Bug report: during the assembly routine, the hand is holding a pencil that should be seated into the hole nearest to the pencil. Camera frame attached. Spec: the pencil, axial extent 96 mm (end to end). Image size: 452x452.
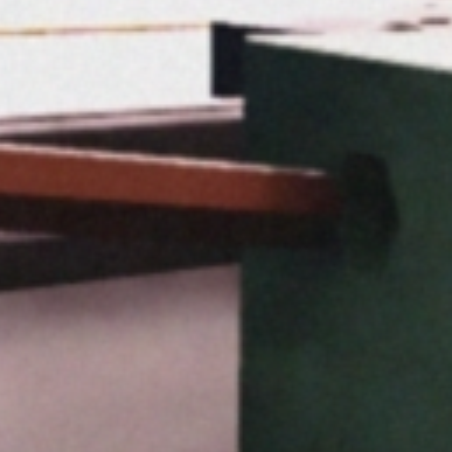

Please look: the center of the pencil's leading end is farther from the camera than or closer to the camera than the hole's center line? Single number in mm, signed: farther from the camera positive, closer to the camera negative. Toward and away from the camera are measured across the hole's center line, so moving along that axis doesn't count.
4.3
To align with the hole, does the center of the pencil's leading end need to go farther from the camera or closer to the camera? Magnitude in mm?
closer, 4.3 mm
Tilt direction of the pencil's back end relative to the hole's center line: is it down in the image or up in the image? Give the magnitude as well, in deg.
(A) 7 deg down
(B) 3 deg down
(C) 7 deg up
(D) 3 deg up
C
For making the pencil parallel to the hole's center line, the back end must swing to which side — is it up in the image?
no
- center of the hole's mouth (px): (364, 212)
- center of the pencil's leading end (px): (321, 210)
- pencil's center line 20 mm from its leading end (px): (95, 194)
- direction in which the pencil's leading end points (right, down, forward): [0.79, 0.09, 0.60]
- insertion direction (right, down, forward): [0.80, -0.04, 0.60]
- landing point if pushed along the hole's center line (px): (336, 209)
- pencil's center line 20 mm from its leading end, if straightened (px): (94, 228)
